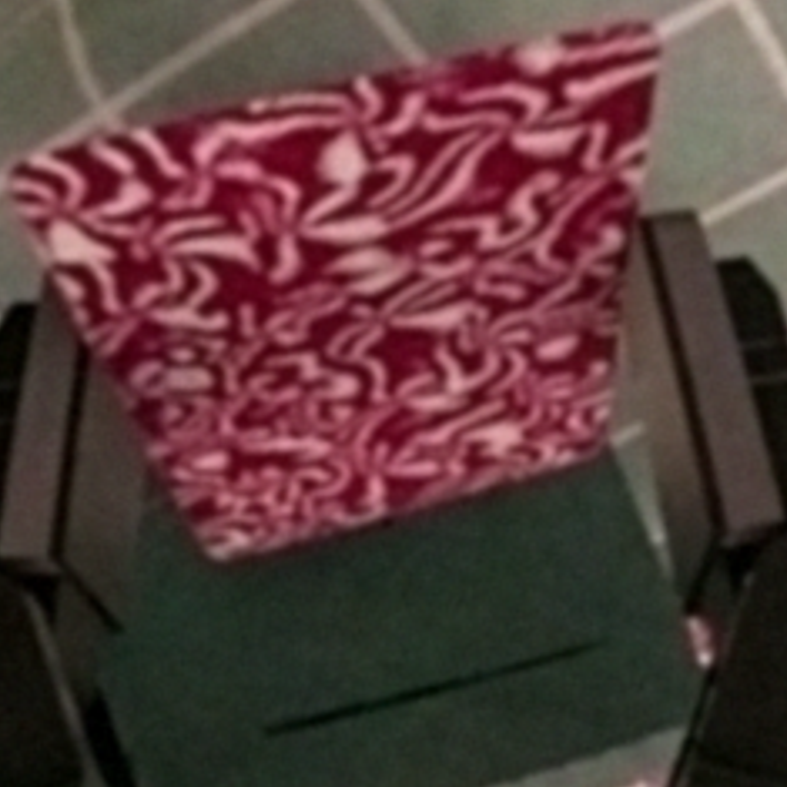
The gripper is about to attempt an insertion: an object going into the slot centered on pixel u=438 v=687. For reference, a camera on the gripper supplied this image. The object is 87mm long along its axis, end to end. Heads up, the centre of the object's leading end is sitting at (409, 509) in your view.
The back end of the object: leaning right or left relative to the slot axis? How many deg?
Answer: 1 degree left

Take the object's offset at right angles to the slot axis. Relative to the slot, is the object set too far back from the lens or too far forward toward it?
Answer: Too far back from the lens, 16.3 mm.

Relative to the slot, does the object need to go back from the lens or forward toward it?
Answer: Forward toward the lens, 16.3 mm.

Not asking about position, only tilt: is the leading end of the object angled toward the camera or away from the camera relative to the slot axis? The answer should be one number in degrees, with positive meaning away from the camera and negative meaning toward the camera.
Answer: 1

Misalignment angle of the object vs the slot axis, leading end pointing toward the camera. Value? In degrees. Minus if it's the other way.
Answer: -1
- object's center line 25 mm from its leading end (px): (394, 430)
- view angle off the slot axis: 16 degrees
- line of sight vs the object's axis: 23 degrees
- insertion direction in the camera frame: [0.07, 0.67, 0.74]
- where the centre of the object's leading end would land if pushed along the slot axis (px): (421, 594)
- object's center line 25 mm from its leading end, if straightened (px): (397, 425)
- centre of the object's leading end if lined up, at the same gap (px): (428, 618)
